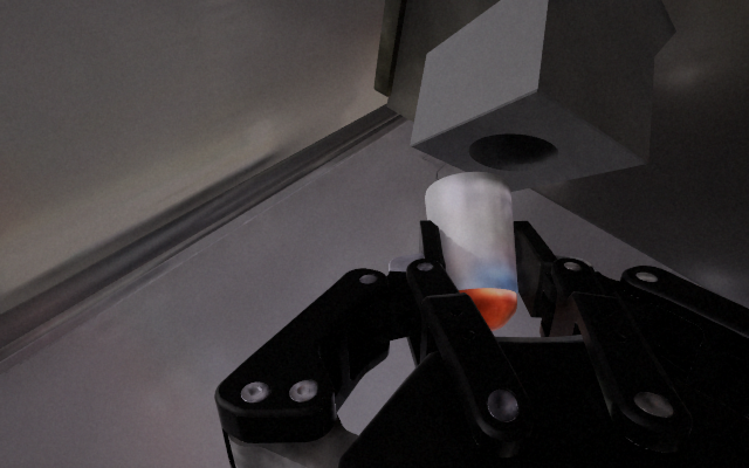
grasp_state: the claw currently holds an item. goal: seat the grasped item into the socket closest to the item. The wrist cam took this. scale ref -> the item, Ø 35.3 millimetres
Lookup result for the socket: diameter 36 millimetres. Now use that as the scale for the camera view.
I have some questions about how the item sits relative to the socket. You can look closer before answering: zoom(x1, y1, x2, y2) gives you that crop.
zoom(360, 100, 630, 370)
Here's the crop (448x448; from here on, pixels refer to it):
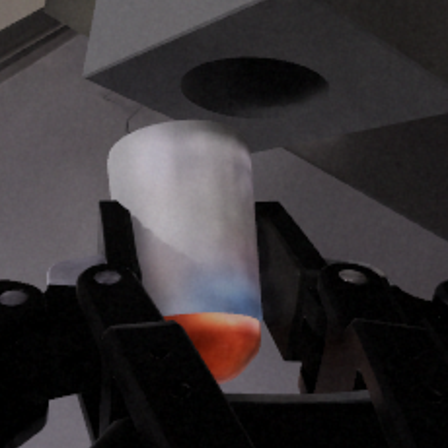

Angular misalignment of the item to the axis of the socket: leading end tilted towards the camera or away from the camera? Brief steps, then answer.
If it were straight, the item would be seen about 71° from end-on
It's seen about 64° from end-on
Its back end leans 71 - 64 = 7° towards the camera, so its leading end points away from the camera
=> Away

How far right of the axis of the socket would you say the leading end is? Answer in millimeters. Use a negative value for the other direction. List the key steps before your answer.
Leading end at (176, 152), socket at (252, 90)
Gap along the axis ≈ 18.1 mm
Pushed straight in, it lands at (186, 87)
Its miss has a component of 65.9 px left
Scale that way ≈ 4.04 px/mm
Offset = 65.9 / 4.04 = 16.3 mm
=> -16.3

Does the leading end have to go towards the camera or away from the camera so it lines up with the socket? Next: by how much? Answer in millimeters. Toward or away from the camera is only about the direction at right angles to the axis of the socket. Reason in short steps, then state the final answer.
Leading end at (176, 152), socket at (252, 90)
Gap along the axis ≈ 18.1 mm
Pushed straight in, it lands at (186, 87)
Its miss has a component of 1.8 px away from the camera
Scale that way ≈ 1.67 px/mm
Offset = 1.8 / 1.67 = 1.1 mm
=> Towards, 1.1 mm

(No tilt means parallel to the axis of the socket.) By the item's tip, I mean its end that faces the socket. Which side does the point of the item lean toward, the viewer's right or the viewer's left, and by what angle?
The viewer's left, 13°

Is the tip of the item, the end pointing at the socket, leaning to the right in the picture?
No

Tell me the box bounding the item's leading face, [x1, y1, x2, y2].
[107, 118, 248, 180]

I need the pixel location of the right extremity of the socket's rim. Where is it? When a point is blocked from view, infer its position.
(329, 97)

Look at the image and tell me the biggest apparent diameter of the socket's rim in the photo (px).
150 px

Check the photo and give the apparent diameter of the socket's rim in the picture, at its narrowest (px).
62 px

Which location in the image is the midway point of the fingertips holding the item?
(180, 235)

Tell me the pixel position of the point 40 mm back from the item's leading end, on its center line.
(191, 305)

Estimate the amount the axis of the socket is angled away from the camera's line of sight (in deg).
65 deg

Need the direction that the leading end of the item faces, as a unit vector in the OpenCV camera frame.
[0.00, -0.93, 0.36]

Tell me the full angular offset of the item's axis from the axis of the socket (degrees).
14 deg
